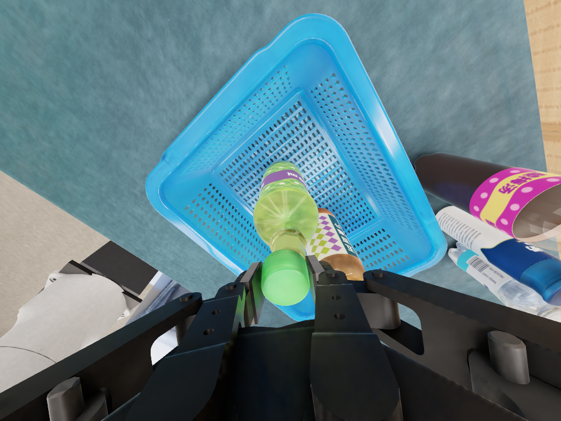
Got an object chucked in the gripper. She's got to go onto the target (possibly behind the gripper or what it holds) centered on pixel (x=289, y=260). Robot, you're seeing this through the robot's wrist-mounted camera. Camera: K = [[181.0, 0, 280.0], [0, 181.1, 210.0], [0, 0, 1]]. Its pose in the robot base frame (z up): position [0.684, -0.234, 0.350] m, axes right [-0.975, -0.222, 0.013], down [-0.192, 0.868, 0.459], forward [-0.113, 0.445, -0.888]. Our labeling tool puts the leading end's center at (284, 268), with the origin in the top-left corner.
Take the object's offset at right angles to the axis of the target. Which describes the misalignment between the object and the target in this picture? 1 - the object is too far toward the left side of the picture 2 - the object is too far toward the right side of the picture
1
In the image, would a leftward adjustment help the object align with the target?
No
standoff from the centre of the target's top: 0.0066 m
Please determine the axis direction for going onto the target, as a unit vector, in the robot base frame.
[0.00, 0.00, -1.00]
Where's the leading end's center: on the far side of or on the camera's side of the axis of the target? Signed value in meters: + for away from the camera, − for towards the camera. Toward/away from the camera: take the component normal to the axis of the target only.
0.0007
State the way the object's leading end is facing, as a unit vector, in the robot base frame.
[-0.04, 0.14, -0.99]
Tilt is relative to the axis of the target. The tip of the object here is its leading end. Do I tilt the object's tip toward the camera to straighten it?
Yes.
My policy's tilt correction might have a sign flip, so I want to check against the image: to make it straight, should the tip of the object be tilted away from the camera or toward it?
The tip should be tilted toward the camera.
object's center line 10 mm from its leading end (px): (285, 278)
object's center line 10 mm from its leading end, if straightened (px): (285, 280)
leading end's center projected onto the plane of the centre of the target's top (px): (284, 261)
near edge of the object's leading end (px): (283, 249)
